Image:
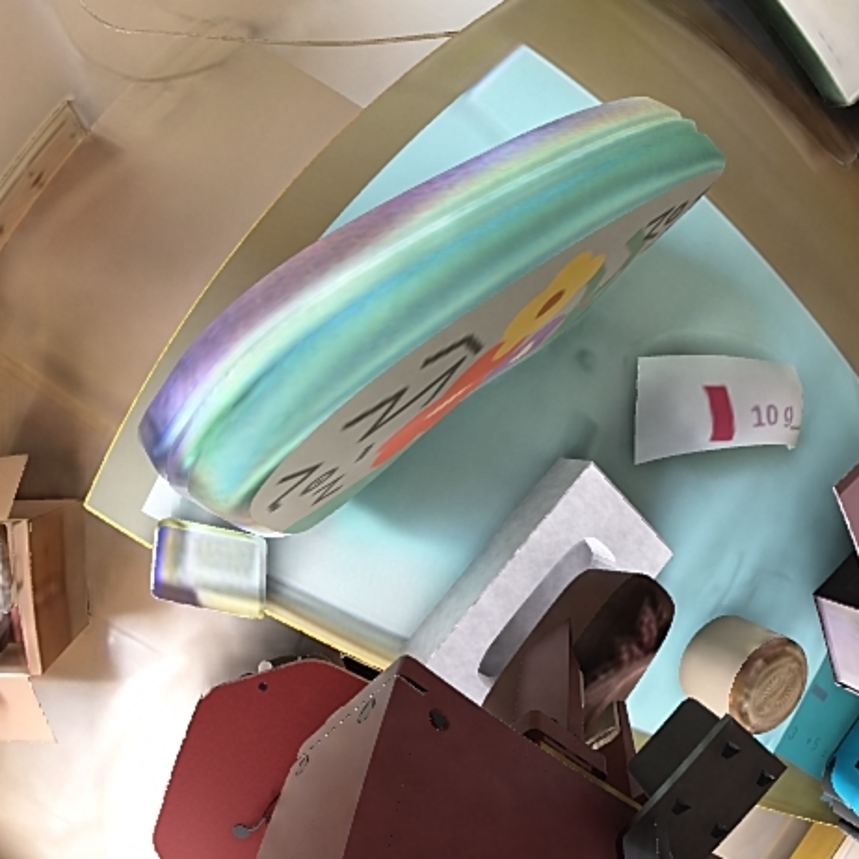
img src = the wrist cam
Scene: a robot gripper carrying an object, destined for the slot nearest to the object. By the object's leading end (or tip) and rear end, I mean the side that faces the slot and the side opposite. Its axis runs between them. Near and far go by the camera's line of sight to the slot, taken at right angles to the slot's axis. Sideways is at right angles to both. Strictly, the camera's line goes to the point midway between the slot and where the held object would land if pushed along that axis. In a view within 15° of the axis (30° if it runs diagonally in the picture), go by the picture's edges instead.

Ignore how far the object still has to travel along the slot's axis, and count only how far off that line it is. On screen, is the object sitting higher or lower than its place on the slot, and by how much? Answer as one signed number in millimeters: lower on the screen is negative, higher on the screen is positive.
-12 mm

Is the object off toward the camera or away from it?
toward

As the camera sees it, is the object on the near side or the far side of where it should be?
the near side

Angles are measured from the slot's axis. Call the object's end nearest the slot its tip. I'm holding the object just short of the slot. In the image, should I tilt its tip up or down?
Up

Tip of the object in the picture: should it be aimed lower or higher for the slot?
higher

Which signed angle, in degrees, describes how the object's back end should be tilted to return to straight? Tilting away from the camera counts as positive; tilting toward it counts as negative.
+7.5°

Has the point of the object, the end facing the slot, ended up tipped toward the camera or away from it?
Away from it
